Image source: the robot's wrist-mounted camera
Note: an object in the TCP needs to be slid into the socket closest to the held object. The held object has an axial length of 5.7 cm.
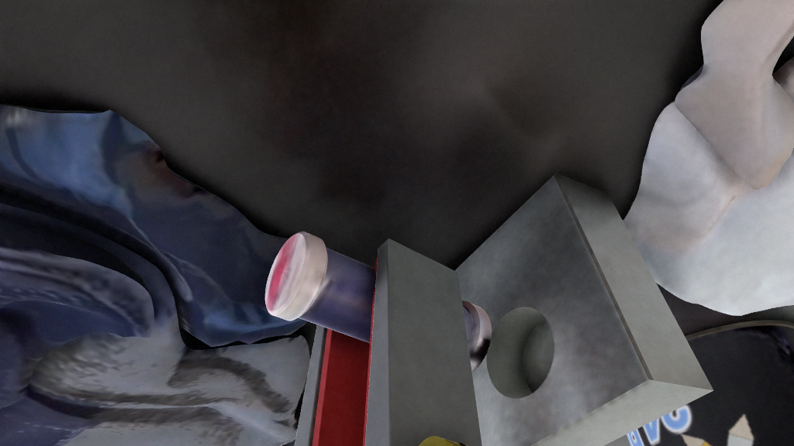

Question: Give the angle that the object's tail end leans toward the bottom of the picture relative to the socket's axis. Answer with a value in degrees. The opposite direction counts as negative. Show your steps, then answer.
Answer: Leading end at (465, 341)
50 mm back along its center line: (311, 296)
If it were straight, that would be at (304, 313)
The difference has a component of 17.6 px toward the top of the picture
At about 4.16 px/mm, that's 17.6 / 4.16 = 4.2 mm
Its tail end leans asin(4.2 / 50) = 5° that way, so its leading end points toward the bottom of the picture
=> -5
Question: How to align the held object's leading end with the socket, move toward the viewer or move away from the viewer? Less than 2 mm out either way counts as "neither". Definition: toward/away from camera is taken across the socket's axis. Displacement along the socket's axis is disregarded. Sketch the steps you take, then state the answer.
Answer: Leading end at (465, 341), socket at (518, 352)
Gap along the axis ≈ 12.6 mm
Pushed straight in, it lands at (498, 347)
Its miss has a component of 19.9 px away from the viewer
Scale that way ≈ 2.37 px/mm
Offset = 19.9 / 2.37 = 8.4 mm
=> Toward
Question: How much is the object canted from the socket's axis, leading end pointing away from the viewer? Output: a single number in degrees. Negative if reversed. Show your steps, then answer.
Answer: If it were straight, the object would be seen about 52° from end-on
It's seen about 50° from end-on
Its tail end leans 52 - 50 = 2° toward the viewer, so its leading end points away from the viewer
=> 2
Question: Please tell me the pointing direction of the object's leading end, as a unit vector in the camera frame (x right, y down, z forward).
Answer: [0.81, 0.32, 0.49]
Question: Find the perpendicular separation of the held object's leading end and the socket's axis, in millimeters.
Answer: 8.4
